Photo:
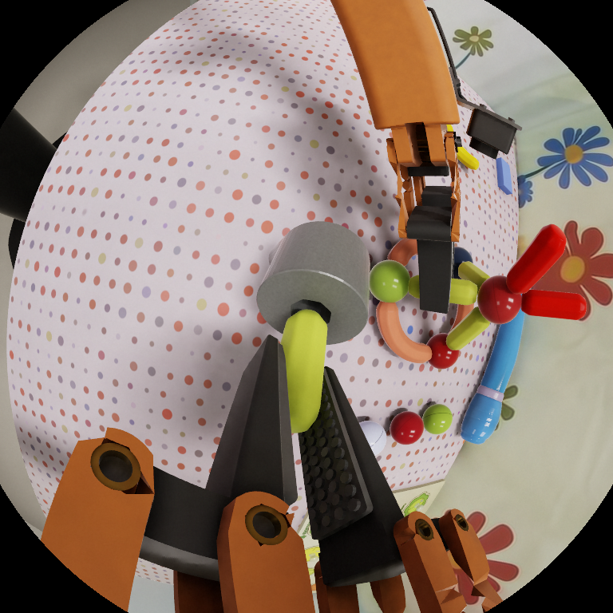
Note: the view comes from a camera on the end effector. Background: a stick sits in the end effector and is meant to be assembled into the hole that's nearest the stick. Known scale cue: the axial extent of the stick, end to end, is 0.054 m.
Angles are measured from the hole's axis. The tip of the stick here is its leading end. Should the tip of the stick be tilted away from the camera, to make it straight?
No

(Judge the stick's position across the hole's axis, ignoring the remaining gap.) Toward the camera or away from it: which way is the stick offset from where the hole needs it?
Away

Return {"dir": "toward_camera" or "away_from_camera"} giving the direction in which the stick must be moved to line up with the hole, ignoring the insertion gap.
{"dir": "toward_camera"}

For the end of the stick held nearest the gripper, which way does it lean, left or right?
right
